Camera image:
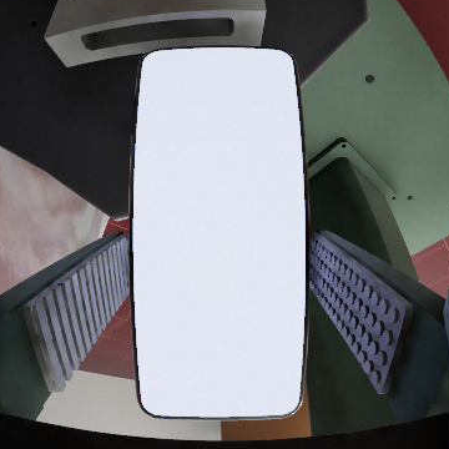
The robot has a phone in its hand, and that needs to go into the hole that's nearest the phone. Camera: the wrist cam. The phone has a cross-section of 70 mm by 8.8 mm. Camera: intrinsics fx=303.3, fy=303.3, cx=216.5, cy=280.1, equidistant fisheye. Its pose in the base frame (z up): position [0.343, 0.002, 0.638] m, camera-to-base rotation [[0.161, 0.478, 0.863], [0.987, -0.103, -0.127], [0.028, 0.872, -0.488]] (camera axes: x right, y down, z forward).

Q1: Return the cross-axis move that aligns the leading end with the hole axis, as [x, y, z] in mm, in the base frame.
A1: [-4.5, -29.1, -0.7]
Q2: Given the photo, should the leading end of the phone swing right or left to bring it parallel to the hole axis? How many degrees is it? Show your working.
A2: Leading end at [217, 48]
50 mm back along its center line: [218, 144]
If it were straight, that would be at [218, 142]
The difference has a component of 0.4 px right
At about 2.52 px/mm, that's 0.4 / 2.52 = 0.2 mm
Its back end leans asin(0.2 / 50) = 0° that way
Answer: 0 degrees
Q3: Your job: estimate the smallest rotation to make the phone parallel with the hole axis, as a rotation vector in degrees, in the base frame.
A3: [-1, -2, 0]
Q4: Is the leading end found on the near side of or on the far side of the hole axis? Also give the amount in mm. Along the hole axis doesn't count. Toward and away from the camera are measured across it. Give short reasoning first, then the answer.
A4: Leading end at [217, 48], hole at [155, 31]
Gap along the axis ≈ 14.8 mm
Pushed straight in, it lands at [217, 27]
Its miss has a component of 5.0 px to the near side
Scale that way ≈ 1.35 px/mm
Offset = 5.0 / 1.35 = 3.7 mm
Answer: 3.7 mm to the near side
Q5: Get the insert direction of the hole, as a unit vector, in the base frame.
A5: [-0.51, 0.10, -0.86]
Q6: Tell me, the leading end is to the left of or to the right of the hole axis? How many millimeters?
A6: 29.2 mm right
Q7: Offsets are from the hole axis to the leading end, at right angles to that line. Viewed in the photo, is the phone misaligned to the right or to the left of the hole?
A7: Right
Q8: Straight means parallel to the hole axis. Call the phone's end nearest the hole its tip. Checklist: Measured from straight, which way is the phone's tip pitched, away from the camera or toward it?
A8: The tip is pitched 3° toward the camera.
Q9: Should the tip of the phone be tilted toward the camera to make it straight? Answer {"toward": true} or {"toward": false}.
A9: {"toward": false}
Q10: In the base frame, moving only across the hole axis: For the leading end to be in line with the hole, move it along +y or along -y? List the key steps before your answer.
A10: Move right ≈ -29.2 mm, along [0.26, 0.97, -0.04]
Move to the far side ≈ 3.7 mm, along [0.82, -0.24, -0.51]
y: -29.2 × 0.97 + 3.7 × -0.24 = -29.2 mm
Answer: -y
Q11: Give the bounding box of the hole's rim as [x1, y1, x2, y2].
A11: [78, 17, 234, 51]
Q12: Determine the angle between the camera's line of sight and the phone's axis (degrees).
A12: 50
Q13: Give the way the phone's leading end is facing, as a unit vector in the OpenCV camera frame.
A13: [-0.01, -1.00, -0.07]
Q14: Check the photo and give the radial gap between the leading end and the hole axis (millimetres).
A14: 29.5
